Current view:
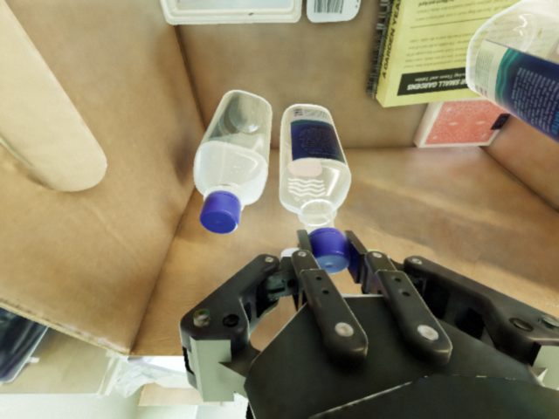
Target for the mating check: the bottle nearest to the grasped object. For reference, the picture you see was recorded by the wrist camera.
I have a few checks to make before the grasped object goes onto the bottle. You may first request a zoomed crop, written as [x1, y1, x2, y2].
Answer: [270, 180, 370, 280]
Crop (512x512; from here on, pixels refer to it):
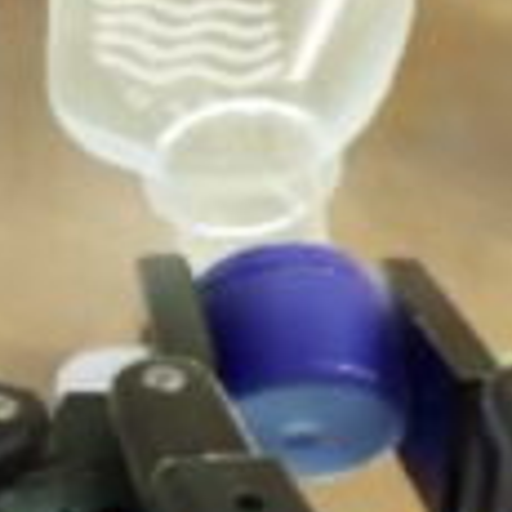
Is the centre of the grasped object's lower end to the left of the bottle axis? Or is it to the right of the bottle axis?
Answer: right
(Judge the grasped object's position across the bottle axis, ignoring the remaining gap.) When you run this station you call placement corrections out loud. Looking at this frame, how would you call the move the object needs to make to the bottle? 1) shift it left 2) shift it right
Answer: 1
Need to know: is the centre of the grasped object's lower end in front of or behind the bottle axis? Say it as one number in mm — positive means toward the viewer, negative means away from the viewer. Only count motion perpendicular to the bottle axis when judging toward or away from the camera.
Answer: 7
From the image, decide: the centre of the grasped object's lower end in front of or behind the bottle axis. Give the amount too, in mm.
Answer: in front, 7 mm
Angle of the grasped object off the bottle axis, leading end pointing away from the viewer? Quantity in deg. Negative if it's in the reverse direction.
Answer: 1
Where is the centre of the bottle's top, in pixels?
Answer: [254, 259]
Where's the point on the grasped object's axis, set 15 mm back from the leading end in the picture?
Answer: [293, 390]
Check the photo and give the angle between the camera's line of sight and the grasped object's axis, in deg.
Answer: 54°
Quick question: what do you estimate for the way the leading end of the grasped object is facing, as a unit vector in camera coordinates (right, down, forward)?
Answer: [0.02, -0.71, 0.70]
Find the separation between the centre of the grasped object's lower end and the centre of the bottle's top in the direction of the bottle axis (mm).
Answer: 13 mm
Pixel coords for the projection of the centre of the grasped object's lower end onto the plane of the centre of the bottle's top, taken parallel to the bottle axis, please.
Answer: [268, 230]
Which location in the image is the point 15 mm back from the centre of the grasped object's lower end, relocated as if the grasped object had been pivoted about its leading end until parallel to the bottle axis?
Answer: [293, 391]
